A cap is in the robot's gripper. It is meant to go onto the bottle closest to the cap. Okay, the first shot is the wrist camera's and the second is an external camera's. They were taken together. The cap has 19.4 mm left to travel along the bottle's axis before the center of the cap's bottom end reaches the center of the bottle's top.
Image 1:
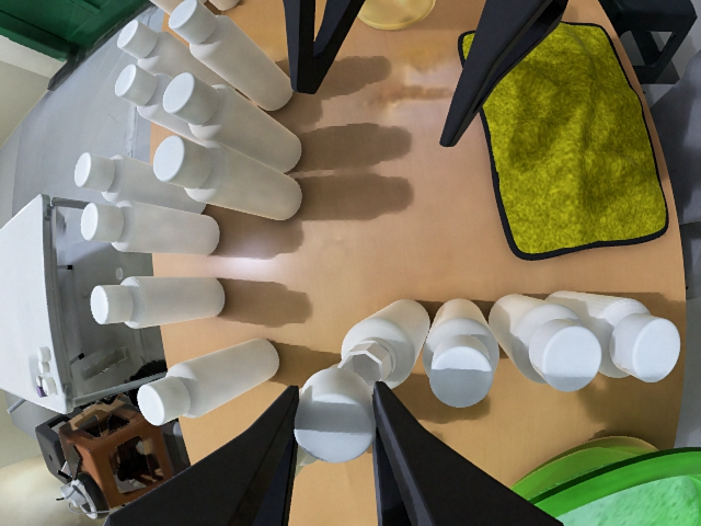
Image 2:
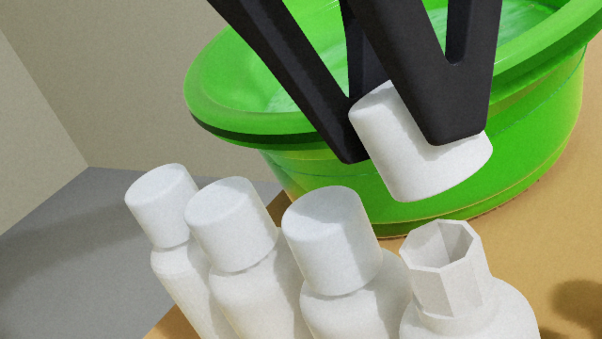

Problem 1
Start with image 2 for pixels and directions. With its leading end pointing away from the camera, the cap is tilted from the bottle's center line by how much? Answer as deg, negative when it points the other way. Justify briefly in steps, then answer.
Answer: If it were straight, the cap would be seen about 57° from end-on
It's seen about 71° from end-on
Its back end leans 71 - 57 = 14° away from the camera, so its leading end points towards the camera
Answer: -14
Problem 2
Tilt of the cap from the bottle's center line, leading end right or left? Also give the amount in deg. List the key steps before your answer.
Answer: Leading end at (441, 172)
20 mm back along its center line: (400, 97)
If it were straight, that would be at (419, 97)
The difference has a component of 17.7 px left
At about 4.68 px/mm, that's 17.7 / 4.68 = 3.8 mm
Its back end leans asin(3.8 / 20) = 11° that way, so its leading end points right
Answer: Right, 11 deg
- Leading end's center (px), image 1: (336, 399)
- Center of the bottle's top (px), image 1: (360, 373)
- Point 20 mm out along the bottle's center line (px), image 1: (345, 389)
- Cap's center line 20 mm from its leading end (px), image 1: (334, 427)
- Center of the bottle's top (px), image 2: (438, 244)
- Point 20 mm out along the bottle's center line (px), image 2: (417, 179)
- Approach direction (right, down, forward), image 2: [0.35, 0.81, 0.48]
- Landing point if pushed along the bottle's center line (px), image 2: (460, 235)
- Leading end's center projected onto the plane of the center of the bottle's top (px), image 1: (352, 383)
